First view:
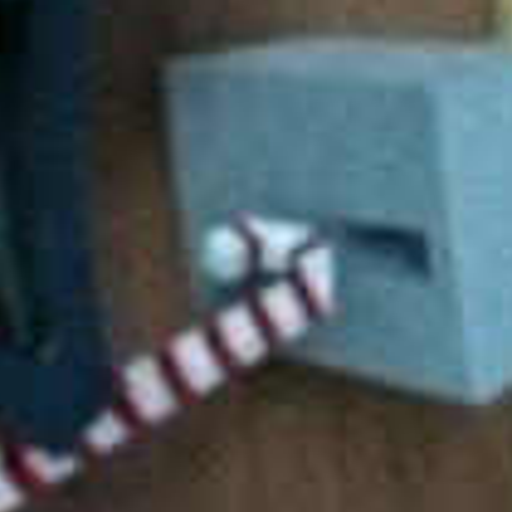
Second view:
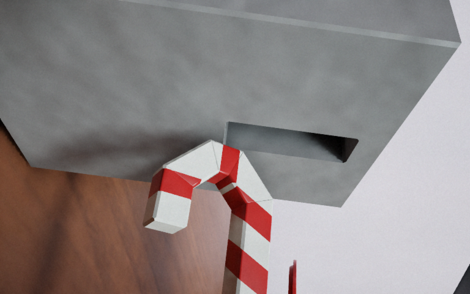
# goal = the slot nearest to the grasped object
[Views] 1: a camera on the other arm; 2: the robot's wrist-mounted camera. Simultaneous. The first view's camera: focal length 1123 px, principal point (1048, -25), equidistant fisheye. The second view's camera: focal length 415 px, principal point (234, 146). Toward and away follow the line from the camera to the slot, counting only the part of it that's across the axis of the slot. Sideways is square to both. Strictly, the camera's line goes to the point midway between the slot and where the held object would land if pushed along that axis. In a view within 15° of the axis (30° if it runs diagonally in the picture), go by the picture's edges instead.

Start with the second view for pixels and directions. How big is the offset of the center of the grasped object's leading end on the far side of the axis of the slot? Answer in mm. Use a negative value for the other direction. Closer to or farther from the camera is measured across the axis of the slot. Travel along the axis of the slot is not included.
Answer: 0.3
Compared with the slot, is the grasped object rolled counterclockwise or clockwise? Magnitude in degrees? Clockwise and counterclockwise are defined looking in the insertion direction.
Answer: clockwise, 25°
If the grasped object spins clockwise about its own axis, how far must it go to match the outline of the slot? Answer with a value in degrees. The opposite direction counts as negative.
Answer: -25
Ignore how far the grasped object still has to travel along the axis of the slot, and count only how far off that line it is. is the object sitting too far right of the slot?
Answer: no
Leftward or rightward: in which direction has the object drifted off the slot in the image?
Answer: Leftward
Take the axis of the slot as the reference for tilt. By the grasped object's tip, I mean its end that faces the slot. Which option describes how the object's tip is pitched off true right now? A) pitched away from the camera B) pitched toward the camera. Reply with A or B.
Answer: B
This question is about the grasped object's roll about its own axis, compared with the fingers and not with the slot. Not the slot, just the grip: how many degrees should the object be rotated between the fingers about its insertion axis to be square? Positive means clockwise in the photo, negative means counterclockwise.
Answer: -26°
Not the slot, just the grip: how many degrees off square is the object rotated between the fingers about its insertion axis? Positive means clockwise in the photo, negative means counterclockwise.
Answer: 26°
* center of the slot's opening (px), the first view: (375, 249)
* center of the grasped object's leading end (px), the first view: (314, 250)
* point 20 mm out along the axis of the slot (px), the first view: (301, 277)
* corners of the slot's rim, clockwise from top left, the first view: (322, 214), (426, 232), (433, 284), (329, 263)
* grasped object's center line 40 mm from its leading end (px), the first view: (162, 331)
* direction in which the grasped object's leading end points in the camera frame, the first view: [0.16, -0.16, 0.97]
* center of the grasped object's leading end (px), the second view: (220, 150)
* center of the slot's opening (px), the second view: (288, 143)
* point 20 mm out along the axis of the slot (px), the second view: (285, 231)
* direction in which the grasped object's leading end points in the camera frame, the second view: [0.11, -0.88, 0.46]
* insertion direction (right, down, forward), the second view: [0.10, -0.83, 0.55]
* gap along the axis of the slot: 3.1 mm
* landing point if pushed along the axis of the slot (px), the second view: (221, 138)
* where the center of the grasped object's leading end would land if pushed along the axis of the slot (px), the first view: (325, 246)
